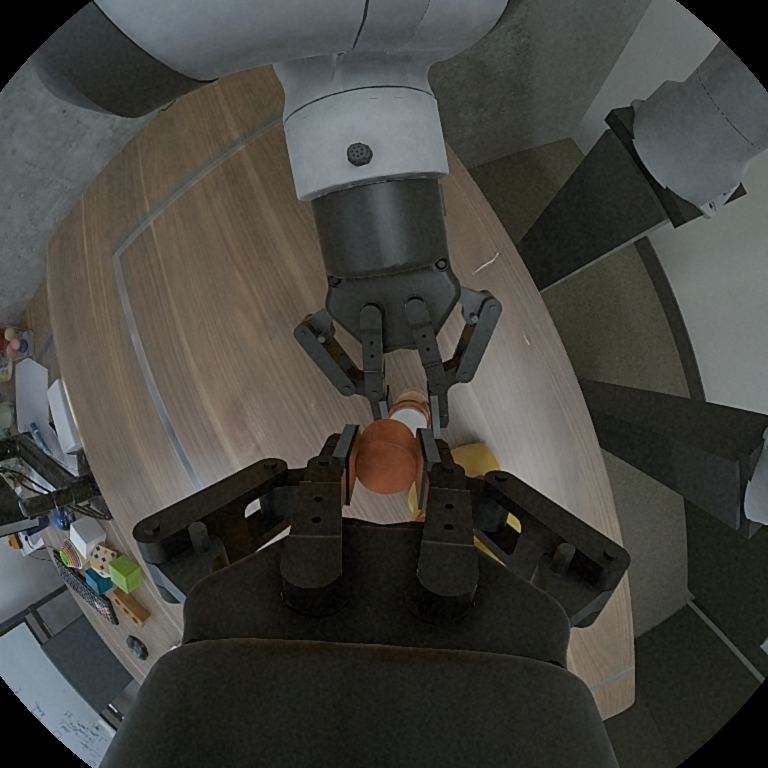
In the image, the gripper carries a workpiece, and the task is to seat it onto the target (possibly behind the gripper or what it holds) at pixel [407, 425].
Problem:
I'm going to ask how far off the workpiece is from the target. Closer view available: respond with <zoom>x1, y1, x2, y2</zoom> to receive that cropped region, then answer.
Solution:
<zoom>340, 390, 460, 510</zoom>
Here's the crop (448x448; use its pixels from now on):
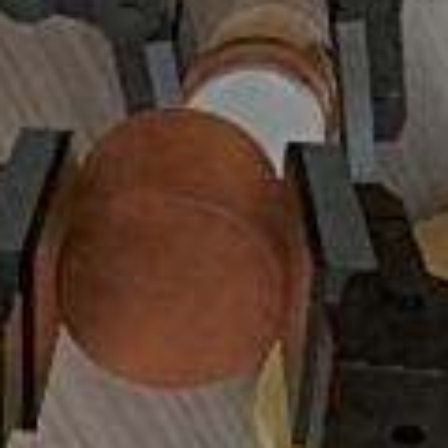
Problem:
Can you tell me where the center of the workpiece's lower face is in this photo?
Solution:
(177, 204)
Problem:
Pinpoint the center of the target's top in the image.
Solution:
(251, 134)
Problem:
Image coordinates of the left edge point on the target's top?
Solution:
(180, 132)
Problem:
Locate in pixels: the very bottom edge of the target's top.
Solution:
(250, 203)
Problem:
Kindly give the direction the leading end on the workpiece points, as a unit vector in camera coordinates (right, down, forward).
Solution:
[0.03, -0.26, 0.97]
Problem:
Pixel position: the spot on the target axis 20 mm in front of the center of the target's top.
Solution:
(242, 163)
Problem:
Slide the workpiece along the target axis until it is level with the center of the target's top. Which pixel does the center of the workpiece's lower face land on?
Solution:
(205, 142)
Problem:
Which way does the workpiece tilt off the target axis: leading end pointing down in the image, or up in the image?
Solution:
up
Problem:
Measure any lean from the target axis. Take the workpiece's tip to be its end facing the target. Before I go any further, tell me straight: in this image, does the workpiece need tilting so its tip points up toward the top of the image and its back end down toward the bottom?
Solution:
No
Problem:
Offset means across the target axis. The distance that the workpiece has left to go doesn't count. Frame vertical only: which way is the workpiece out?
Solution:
Toward the bottom
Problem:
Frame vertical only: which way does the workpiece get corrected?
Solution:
Toward the top
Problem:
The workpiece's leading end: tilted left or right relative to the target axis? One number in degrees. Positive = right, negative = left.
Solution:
-6
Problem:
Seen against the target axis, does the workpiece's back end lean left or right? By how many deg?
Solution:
right, 6°
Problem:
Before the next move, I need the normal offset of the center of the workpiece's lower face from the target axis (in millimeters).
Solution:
7.5 mm
